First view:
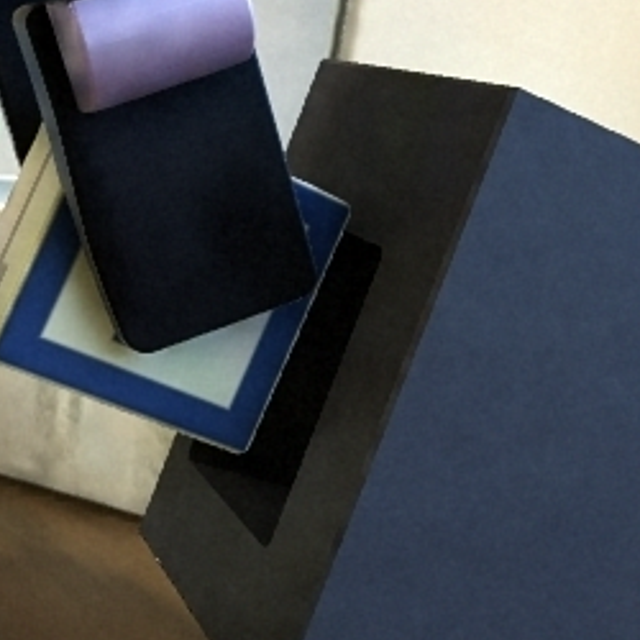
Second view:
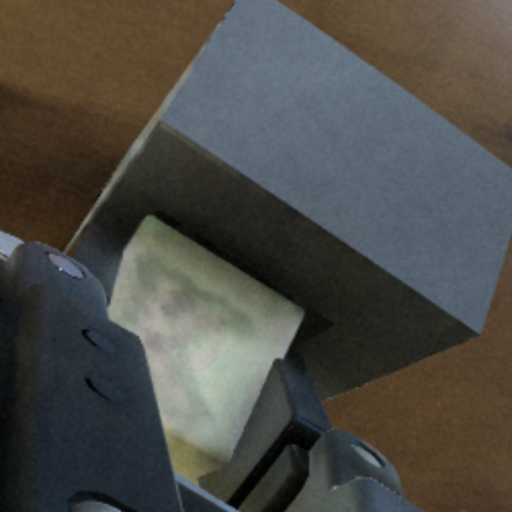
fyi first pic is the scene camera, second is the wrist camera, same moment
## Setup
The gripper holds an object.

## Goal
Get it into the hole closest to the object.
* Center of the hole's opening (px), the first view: [276, 362]
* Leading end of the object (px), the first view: [261, 315]
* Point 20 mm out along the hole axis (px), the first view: [118, 311]
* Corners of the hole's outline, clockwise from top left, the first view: [285, 203], [384, 248], [266, 552], [186, 457]
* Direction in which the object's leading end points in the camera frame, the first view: [0.80, 0.39, 0.46]
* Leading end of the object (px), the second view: [197, 298]
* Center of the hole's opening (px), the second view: [207, 299]
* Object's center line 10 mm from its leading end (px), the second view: [172, 343]
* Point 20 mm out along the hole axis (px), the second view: [157, 393]
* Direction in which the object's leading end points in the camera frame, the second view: [0.45, -0.68, 0.58]
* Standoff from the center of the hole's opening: 3.0 mm
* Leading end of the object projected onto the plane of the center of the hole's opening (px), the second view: [205, 284]
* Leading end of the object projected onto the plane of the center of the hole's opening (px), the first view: [283, 322]
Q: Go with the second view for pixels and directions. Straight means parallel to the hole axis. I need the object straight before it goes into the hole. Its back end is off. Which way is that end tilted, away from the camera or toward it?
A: Toward the camera.
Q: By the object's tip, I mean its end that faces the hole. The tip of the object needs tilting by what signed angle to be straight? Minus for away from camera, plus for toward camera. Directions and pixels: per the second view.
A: +4°
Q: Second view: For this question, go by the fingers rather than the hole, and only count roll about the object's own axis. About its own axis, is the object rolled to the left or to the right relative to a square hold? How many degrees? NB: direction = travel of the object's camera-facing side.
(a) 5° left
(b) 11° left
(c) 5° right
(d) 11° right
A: a
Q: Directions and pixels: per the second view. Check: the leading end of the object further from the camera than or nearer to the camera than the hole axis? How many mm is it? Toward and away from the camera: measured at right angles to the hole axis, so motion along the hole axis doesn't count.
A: 4.9 mm nearer
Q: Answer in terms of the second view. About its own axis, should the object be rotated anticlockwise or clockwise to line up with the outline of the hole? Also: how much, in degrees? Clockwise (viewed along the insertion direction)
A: 5° clockwise
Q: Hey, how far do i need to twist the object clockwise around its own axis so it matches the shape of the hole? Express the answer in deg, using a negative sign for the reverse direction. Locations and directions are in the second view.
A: 5
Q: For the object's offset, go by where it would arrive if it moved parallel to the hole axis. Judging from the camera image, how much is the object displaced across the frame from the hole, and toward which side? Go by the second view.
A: 1.6 mm toward the left
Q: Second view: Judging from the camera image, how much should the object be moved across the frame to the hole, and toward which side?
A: 1.6 mm toward the right
